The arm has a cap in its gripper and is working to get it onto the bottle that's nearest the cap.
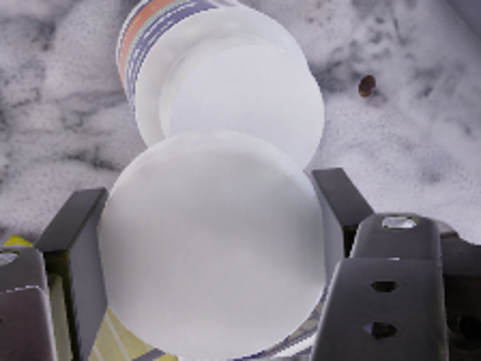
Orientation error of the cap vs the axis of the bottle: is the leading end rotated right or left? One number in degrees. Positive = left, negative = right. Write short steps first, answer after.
Leading end at (213,234)
10 mm back along its center line: (212,258)
If it were straight, that would be at (224,257)
The difference has a component of 11.3 px left
At about 5.02 px/mm, that's 11.3 / 5.02 = 2.3 mm
Its tail end leans asin(2.3 / 10) = 13° that way, so its leading end points right
Answer: -13
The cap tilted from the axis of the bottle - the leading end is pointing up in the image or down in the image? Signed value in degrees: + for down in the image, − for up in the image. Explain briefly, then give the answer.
Leading end at (213,234)
10 mm back along its center line: (212,258)
If it were straight, that would be at (224,257)
The difference has a component of 0.0 px up in the image
At about 4.6 px/mm, that's 0.0 / 4.6 = 0.0 mm
Its tail end leans asin(0.0 / 10) = 0° that way
Answer: 0
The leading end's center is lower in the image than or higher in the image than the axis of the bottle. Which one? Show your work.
Leading end at (213,234), bottle at (249,124)
Gap along the axis ≈ 29.4 mm
Pushed straight on, it lands at (188,180)
Its miss has a component of 50.6 px down in the image
Scale that way ≈ 3.74 px/mm
Offset = 50.6 / 3.74 = 13.5 mm
Answer: lower
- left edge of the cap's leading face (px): (102,235)
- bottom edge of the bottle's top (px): (248,199)
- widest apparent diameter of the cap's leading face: 221 px
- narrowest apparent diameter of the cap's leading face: 201 px
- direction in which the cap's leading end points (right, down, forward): [-0.02, -0.25, 0.97]
